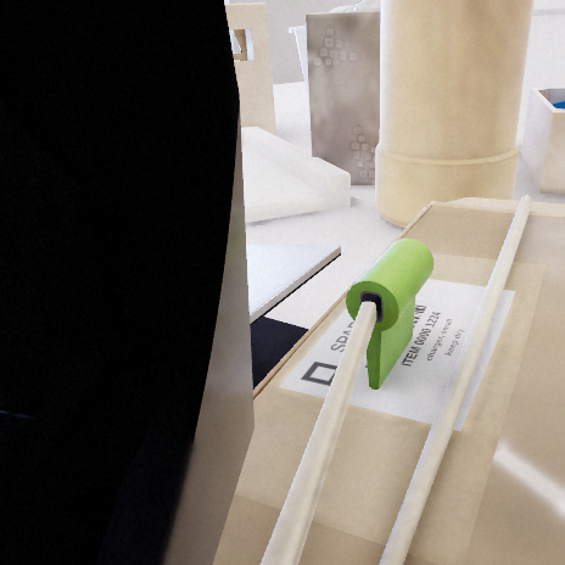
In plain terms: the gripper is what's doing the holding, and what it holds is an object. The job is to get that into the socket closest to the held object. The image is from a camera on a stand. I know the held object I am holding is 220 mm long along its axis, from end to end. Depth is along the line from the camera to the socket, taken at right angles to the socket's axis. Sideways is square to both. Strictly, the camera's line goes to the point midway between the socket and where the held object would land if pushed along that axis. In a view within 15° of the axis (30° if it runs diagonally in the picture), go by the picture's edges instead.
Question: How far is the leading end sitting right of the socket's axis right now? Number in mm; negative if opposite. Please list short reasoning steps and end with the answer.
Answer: Leading end at x=369, y=310, socket at x=371, y=306
Gap along the axis ≈ 1.9 mm
Pushed straight in, it lands at x=372, y=307
Its miss has a component of 0.7 px right
Scale that way ≈ 4.22 px/mm
Offset = 0.7 / 4.22 = 0.2 mm
Answer: 0.2
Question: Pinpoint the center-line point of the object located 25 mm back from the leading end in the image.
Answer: x=346, y=376
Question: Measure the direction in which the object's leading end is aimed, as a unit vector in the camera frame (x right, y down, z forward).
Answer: [0.25, -0.51, 0.82]
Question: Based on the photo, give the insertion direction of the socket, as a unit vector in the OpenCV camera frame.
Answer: [0.45, -0.46, 0.77]
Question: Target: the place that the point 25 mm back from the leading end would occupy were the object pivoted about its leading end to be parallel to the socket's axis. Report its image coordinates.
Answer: x=321, y=368
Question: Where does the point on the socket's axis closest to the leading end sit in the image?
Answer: x=368, y=310
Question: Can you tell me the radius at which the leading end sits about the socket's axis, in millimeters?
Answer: 0.2
